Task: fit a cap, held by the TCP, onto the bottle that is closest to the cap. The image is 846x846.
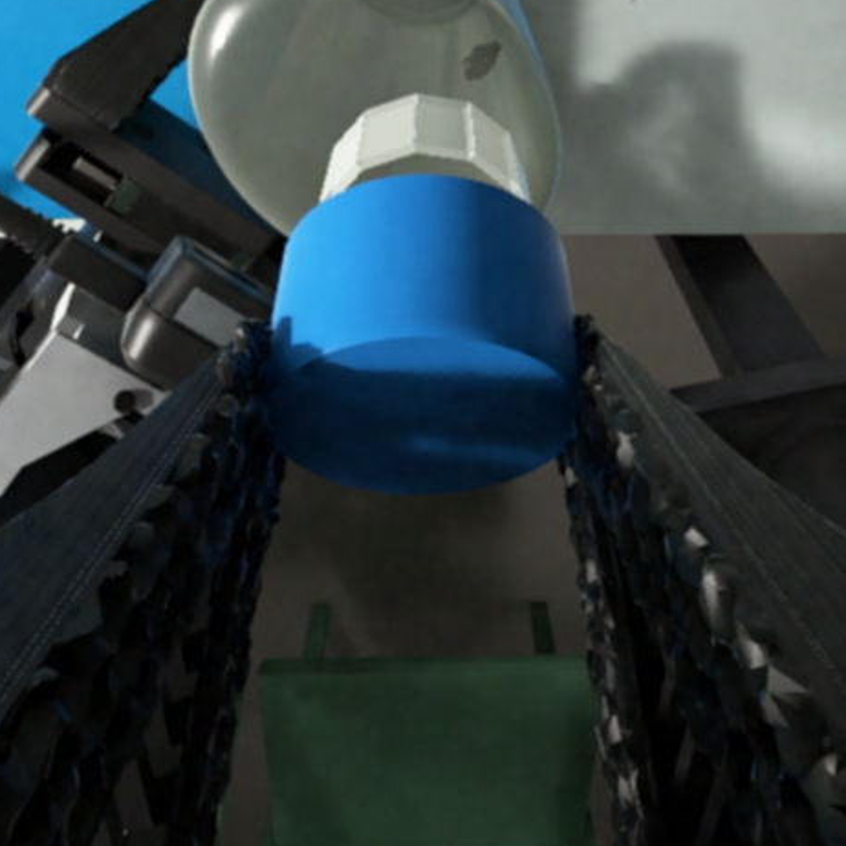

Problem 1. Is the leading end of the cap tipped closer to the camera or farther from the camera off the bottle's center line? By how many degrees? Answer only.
Closer, 17.2°
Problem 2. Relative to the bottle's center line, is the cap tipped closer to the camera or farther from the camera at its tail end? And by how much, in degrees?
Farther, 17.2°
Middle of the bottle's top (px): [425, 245]
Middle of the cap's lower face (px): [425, 272]
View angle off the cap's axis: 52.9°
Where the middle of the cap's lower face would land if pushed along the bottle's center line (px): [426, 245]
